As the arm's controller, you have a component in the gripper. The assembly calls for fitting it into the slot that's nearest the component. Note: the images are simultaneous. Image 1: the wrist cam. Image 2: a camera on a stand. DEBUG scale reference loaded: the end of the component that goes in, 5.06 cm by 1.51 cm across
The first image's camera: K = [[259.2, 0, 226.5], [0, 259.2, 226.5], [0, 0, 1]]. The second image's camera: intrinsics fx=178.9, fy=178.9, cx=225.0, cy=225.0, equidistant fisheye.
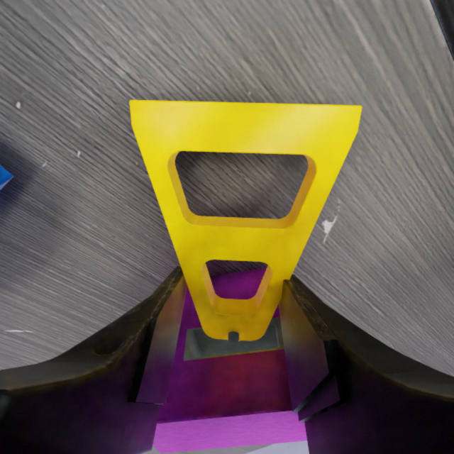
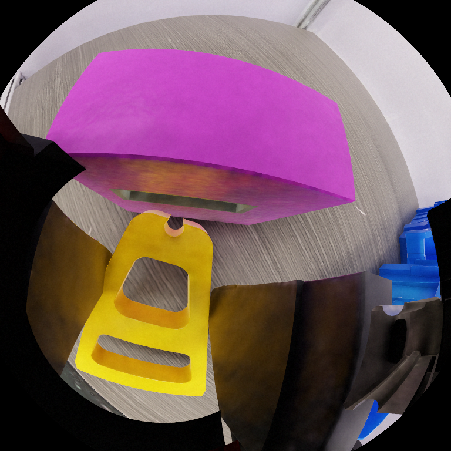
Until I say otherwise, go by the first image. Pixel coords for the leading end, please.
(233, 331)

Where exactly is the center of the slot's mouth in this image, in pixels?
(233, 338)

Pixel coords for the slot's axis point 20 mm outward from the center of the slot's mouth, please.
(227, 318)

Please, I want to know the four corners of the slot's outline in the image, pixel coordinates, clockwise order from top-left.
(191, 329), (274, 319), (280, 347), (188, 358)

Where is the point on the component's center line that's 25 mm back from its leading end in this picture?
(235, 297)

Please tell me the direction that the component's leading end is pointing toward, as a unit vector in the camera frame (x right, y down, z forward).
[-0.03, 0.93, 0.36]

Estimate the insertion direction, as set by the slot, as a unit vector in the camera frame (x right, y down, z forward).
[0.18, 0.81, 0.56]

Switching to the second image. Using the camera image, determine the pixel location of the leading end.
(177, 217)

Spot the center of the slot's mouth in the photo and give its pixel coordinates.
(182, 201)

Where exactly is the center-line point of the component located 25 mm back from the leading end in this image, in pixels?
(161, 269)

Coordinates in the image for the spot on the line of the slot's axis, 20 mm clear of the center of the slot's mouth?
(177, 247)

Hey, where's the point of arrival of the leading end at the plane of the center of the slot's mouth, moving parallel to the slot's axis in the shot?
(179, 201)

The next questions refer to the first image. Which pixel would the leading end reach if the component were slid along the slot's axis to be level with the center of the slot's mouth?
(235, 338)

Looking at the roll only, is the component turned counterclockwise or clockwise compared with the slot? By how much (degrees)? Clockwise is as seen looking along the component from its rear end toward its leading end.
Clockwise, 3°

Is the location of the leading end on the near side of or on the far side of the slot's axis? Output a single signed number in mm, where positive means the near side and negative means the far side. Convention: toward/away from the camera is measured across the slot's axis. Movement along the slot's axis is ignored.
1

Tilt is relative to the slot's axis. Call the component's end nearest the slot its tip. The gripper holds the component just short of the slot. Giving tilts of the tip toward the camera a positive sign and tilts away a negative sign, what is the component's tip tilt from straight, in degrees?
+11°

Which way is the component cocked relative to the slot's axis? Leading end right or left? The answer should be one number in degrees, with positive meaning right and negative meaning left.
-14

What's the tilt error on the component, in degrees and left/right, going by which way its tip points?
14° left

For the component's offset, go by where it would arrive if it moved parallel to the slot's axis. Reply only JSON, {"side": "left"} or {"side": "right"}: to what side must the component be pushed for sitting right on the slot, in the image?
{"side": "left"}

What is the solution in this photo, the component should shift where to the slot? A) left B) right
A
